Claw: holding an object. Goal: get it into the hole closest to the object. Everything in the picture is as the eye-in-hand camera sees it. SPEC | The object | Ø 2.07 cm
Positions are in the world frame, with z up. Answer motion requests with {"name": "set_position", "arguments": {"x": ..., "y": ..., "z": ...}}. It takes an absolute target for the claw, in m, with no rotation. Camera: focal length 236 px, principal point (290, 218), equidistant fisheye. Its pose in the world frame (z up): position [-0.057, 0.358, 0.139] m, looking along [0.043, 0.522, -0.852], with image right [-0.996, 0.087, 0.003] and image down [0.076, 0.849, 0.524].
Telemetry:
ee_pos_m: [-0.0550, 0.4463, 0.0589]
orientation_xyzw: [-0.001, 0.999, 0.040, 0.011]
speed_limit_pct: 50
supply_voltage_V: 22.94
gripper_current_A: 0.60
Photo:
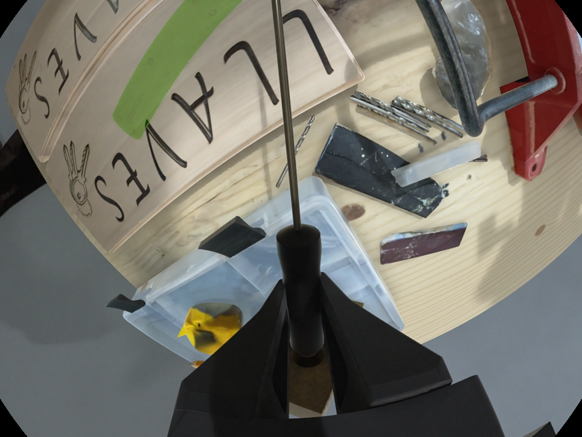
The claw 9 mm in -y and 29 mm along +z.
{"name": "set_position", "arguments": {"x": -0.0550, "y": 0.4373, "z": 0.0879}}
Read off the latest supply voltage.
22.94 V
